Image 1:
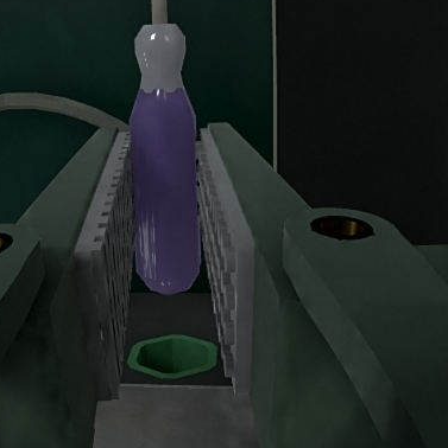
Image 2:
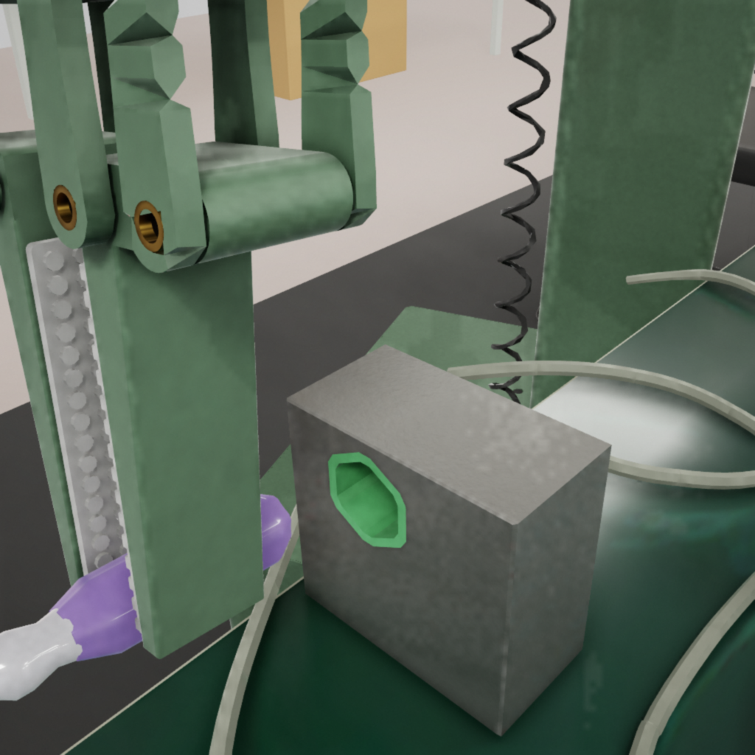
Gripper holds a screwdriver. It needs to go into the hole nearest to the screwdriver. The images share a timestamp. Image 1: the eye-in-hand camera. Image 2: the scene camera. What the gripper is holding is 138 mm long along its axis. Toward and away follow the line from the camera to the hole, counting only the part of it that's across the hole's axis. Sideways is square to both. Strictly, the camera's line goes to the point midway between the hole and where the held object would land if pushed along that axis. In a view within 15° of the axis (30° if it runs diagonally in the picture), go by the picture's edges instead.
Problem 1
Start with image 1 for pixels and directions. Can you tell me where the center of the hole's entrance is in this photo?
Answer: [172, 354]

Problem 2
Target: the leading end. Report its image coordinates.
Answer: [170, 285]

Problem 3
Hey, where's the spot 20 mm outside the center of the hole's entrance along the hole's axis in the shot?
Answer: [170, 289]

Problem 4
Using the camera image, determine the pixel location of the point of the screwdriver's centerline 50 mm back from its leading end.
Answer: [161, 78]

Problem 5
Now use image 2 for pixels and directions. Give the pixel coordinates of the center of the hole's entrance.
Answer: [366, 500]

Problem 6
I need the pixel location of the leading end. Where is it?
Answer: [276, 517]

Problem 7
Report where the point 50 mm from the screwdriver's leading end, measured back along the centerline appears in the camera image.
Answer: [52, 641]

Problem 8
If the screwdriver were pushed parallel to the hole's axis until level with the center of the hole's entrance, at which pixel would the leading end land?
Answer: [360, 462]

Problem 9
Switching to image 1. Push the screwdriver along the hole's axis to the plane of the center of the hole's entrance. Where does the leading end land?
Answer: [173, 373]

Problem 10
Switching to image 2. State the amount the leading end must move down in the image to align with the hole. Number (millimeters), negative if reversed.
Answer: 8.0

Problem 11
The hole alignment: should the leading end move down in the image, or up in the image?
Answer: down

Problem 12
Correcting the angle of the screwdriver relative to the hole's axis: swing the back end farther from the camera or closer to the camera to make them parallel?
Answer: farther

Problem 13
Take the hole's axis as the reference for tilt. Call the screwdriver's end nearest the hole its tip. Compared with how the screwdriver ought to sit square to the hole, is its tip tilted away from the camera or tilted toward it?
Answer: Away from the camera

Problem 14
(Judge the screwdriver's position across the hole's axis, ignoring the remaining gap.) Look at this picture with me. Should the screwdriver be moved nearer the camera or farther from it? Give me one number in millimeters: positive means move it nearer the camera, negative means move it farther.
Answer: -6.9 mm

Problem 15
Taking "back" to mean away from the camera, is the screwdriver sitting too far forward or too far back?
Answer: too far forward
